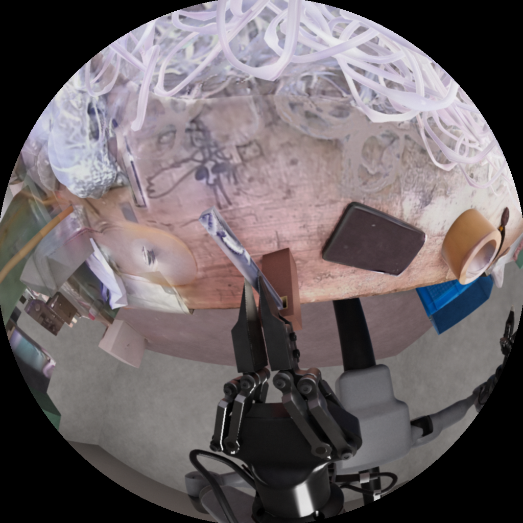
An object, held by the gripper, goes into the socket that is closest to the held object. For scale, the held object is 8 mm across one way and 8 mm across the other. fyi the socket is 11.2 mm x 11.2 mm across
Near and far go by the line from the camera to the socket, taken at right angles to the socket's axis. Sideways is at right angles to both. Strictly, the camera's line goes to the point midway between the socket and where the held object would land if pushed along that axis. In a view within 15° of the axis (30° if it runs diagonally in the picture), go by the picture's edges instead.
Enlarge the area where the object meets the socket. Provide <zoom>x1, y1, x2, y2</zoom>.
<zoom>220, 230, 320, 330</zoom>
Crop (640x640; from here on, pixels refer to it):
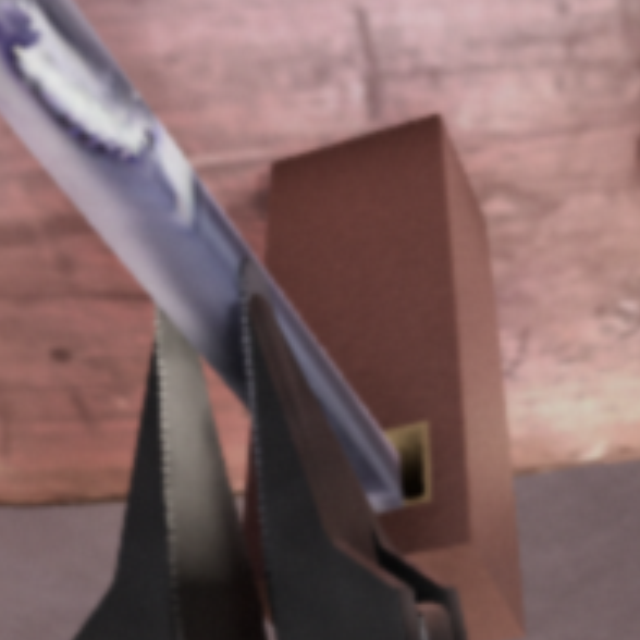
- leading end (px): (372, 488)
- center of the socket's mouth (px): (383, 469)
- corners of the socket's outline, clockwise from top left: (344, 444), (422, 427), (424, 496), (343, 512)
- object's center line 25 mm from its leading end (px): (290, 384)
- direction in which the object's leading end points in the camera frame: [0.44, 0.64, 0.63]
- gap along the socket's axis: 4.4 mm
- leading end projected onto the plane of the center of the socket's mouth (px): (383, 505)
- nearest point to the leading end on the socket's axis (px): (372, 452)
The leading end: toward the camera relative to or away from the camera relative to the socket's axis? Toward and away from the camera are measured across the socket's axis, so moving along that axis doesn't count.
toward
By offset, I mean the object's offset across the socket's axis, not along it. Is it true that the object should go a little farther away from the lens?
Yes
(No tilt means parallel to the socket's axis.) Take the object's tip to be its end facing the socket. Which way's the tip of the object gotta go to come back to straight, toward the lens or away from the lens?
Toward
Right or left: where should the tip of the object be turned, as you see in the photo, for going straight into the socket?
left
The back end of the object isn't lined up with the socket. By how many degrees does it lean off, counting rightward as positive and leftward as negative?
-3°
